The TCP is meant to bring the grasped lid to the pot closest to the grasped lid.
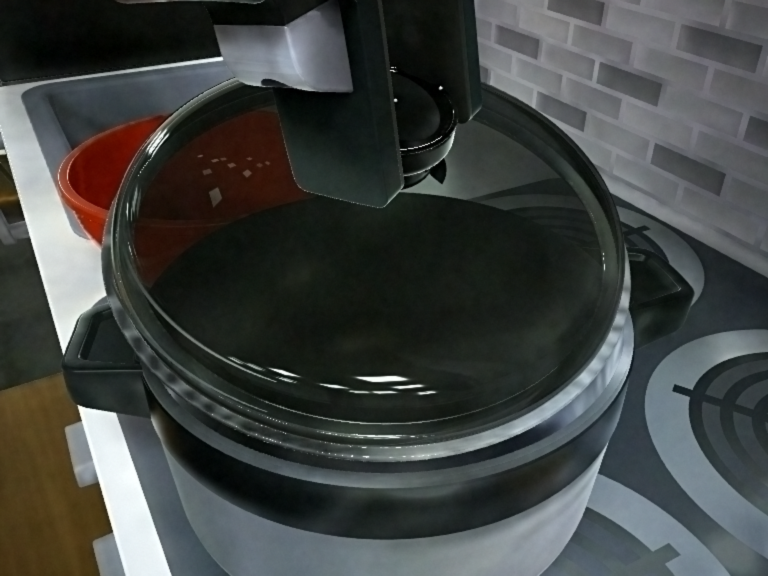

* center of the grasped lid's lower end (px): (372, 232)
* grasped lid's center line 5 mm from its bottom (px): (373, 217)
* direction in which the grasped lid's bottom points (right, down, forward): [-0.09, 0.66, 0.75]
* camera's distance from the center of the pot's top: 18.1 cm
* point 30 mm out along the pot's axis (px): (377, 189)
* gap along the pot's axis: 18.9 mm
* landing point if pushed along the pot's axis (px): (372, 298)
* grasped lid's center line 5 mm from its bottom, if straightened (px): (372, 213)
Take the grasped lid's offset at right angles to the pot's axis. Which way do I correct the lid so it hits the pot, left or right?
right
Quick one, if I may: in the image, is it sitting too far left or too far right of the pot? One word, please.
left
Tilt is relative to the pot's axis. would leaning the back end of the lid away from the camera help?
yes
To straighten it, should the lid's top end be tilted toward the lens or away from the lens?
Away from the lens, 15 degrees.
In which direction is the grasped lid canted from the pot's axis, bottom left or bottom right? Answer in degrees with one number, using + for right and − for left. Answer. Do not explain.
-5
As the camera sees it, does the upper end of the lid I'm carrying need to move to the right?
No
